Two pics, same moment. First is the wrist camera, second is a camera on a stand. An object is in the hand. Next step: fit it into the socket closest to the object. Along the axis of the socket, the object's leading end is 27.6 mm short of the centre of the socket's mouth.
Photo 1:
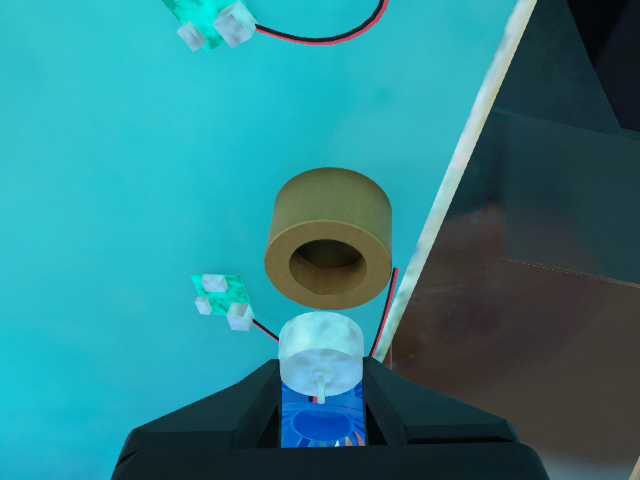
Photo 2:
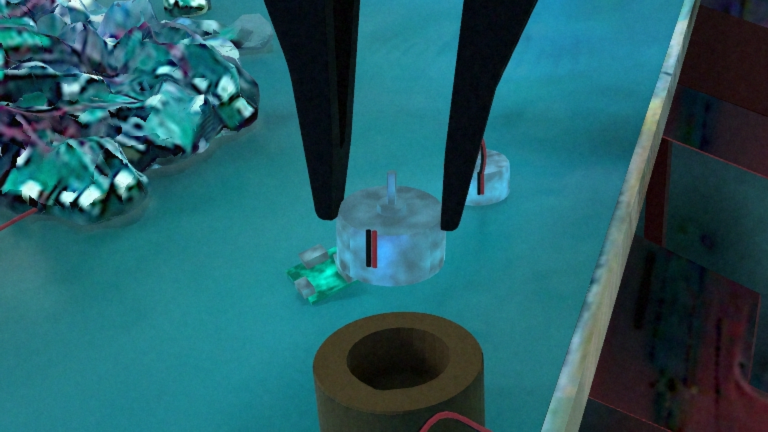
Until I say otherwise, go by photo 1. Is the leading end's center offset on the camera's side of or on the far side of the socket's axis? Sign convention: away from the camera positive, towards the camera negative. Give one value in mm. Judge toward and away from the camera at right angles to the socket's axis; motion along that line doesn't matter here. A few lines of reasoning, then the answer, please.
Photo 1: leading end at (321, 338), socket at (327, 268)
Photo 2: leading end at (390, 256), socket at (397, 357)
Let g be the gap along the axis, d the offset away from photo 1's camera, and s the offset to the right in photo 1
s ≈ 0.1 mm
In photo 1 it looks 20.0 mm out along the axis: 0.72 g + 0.7 d = 20.0
In photo 2 it looks 22.3 mm out along the axis: 0.81 g - 0.57 d - 0.14 s = 22.3
Solving: g = 27.6 mm, d = 0.1 mm
Final answer: 0.1
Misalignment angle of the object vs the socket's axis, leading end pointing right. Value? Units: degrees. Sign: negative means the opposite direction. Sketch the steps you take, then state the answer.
Leading end at (321, 338)
20 mm back along its center line: (321, 398)
If it were straight, that would be at (315, 397)
The difference has a component of 5.7 px right
At about 3.77 px/mm, that's 5.7 / 3.77 = 1.5 mm
Its back end leans asin(1.5 / 20) = 4° that way, so its leading end points left
Final answer: -4
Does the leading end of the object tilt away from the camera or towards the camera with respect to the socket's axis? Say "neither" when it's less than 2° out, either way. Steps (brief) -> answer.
Leading end at (321, 338)
20 mm back along its center line: (321, 398)
If it were straight, that would be at (315, 397)
The difference has a component of 0.6 px away from the camera
At about 2.17 px/mm, that's 0.6 / 2.17 = 0.3 mm
Its back end leans asin(0.3 / 20) = 1° that way, so its leading end points towards the camera
Final answer: neither
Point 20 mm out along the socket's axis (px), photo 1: (322, 317)
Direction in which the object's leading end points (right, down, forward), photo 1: [0.00, -0.70, 0.72]
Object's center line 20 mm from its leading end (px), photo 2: (391, 176)
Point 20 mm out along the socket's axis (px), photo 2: (392, 285)
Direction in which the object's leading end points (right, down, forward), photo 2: [-0.01, 0.87, 0.49]
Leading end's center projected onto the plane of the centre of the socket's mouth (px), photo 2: (397, 358)
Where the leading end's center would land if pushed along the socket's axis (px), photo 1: (327, 269)
